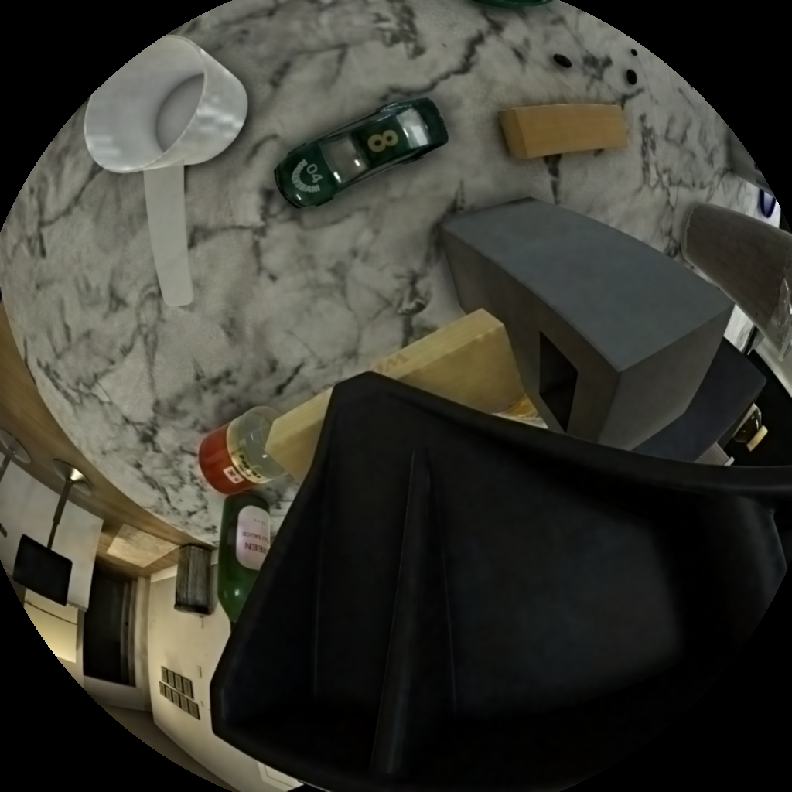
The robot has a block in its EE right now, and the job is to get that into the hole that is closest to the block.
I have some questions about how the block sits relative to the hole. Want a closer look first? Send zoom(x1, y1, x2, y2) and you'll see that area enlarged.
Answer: zoom(250, 30, 740, 520)
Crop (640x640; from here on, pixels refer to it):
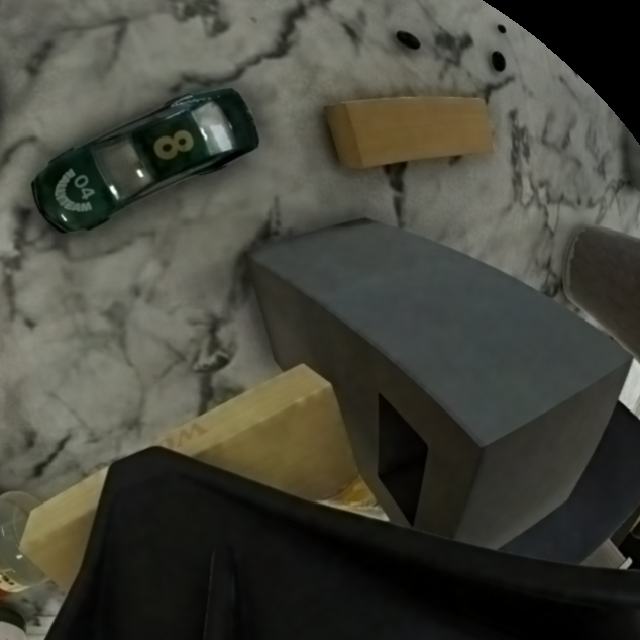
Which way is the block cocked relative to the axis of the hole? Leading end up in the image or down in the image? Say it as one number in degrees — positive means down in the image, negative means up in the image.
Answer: -4.6
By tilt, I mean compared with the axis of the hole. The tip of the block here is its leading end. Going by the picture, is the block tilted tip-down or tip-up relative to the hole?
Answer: tip-up
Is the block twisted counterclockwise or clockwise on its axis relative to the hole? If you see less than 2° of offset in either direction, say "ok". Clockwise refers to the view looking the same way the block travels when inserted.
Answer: counterclockwise
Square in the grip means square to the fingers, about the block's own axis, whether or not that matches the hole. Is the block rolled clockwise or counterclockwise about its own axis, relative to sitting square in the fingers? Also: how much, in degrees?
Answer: 12.3° counterclockwise
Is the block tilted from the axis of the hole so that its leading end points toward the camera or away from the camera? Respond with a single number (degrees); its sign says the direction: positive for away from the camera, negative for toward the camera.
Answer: -3.2
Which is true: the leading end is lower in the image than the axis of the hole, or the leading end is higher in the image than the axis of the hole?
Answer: higher
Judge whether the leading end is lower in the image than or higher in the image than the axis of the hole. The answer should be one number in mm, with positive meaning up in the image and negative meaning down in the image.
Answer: 14.5
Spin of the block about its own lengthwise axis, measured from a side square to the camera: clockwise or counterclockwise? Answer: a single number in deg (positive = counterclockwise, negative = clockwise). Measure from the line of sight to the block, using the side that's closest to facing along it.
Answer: -34.1
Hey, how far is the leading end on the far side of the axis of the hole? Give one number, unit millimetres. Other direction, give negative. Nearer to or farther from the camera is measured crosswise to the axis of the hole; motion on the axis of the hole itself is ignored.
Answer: 1.5
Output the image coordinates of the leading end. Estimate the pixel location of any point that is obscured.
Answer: (333, 420)
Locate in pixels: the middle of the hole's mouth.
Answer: (398, 463)
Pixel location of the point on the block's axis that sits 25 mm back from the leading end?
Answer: (233, 471)
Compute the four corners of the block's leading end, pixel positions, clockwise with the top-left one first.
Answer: (302, 361), (332, 383), (360, 478), (333, 447)
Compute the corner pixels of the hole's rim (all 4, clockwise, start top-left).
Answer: (378, 391), (428, 445), (412, 528), (377, 476)
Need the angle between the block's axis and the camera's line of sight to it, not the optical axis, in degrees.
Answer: 76.0
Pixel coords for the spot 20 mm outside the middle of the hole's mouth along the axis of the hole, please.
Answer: (319, 499)
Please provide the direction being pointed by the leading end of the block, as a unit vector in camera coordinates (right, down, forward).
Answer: [0.88, -0.45, -0.15]
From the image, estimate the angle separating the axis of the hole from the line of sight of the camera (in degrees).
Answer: 66.8
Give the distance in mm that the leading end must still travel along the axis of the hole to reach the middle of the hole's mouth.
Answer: 10.0 mm
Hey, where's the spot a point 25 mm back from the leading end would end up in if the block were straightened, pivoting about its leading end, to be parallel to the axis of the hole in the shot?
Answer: (229, 463)
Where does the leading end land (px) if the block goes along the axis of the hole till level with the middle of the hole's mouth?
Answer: (371, 404)
